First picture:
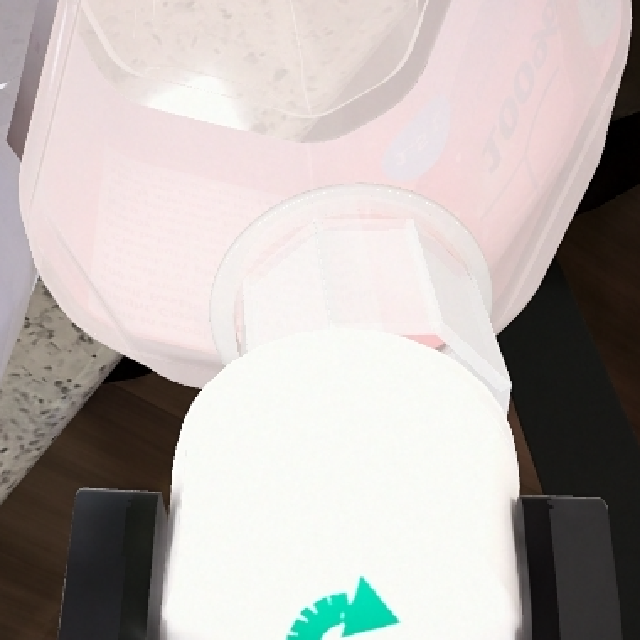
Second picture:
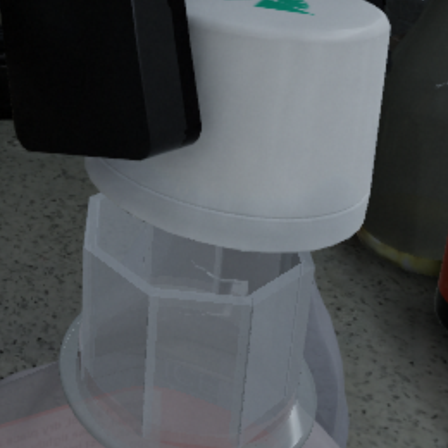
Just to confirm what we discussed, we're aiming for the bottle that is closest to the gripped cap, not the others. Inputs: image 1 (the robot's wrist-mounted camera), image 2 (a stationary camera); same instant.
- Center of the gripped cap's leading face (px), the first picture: [345, 467]
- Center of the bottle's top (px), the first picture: [378, 429]
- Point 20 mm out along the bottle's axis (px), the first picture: [406, 573]
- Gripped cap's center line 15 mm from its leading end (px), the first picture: [345, 581]
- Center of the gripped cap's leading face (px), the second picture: [218, 178]
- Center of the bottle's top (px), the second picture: [193, 229]
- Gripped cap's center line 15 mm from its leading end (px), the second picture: [236, 62]
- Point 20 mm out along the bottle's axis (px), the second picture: [204, 78]
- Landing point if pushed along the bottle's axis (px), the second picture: [214, 218]
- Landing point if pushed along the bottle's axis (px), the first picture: [339, 430]
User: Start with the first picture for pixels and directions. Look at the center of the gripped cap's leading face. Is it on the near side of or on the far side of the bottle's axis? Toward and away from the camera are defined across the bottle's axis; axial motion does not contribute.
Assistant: Near side
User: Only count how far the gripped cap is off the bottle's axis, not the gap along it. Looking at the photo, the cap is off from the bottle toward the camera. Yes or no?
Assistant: Yes
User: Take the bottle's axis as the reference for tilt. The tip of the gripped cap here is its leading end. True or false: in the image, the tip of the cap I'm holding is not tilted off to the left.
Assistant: True
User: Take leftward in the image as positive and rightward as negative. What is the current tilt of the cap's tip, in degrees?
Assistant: -6°
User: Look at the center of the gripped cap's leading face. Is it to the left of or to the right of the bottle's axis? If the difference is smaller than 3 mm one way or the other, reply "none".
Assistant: Left
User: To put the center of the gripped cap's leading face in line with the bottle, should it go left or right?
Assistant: Right
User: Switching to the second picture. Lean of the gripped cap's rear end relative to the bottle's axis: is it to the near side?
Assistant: No
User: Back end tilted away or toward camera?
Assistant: away
